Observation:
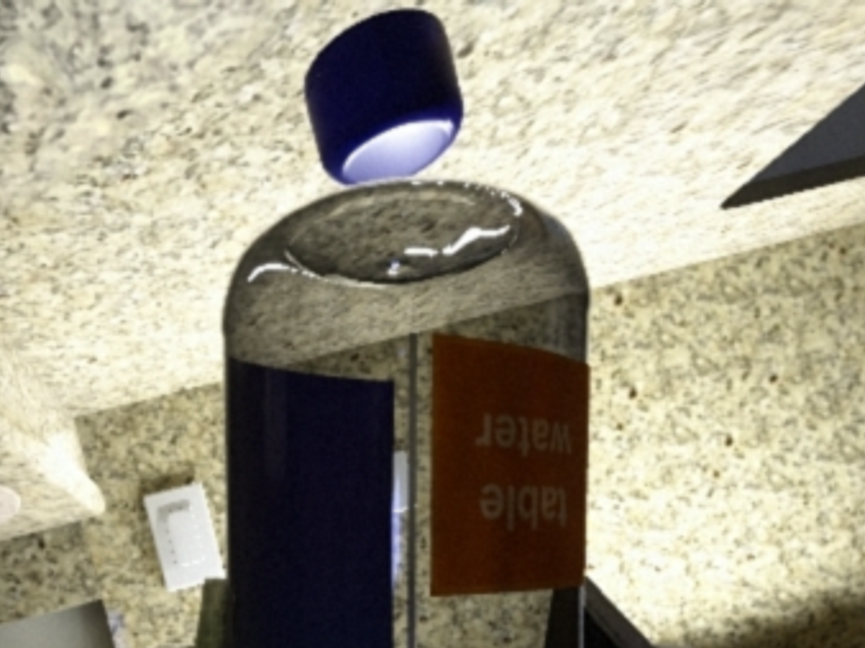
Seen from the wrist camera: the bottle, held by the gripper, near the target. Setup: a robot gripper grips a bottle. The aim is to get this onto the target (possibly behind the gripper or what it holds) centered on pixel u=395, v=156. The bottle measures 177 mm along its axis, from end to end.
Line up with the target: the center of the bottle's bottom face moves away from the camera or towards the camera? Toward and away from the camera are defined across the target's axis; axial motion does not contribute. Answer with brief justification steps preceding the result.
Leading end at [399, 236], target at [395, 156]
Gap along the axis ≈ 22.2 mm
Pushed straight on, it lands at [371, 124]
Its miss has a component of 40.1 px towards the camera
Scale that way ≈ 2.56 px/mm
Offset = 40.1 / 2.56 = 15.7 mm
Answer: Away

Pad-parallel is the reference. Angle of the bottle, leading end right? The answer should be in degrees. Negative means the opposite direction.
0

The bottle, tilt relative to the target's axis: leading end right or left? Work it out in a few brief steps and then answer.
Leading end at [399, 236]
50 mm back along its center line: [398, 498]
If it were straight, that would be at [462, 488]
The difference has a component of 64.8 px left
At about 5.24 px/mm, that's 64.8 / 5.24 = 12.4 mm
Its tail end leans asin(12.4 / 50) = 14° that way, so its leading end points right
Answer: Right

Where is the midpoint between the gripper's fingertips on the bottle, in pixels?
[384, 607]

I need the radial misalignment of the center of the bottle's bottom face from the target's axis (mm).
16.0 mm
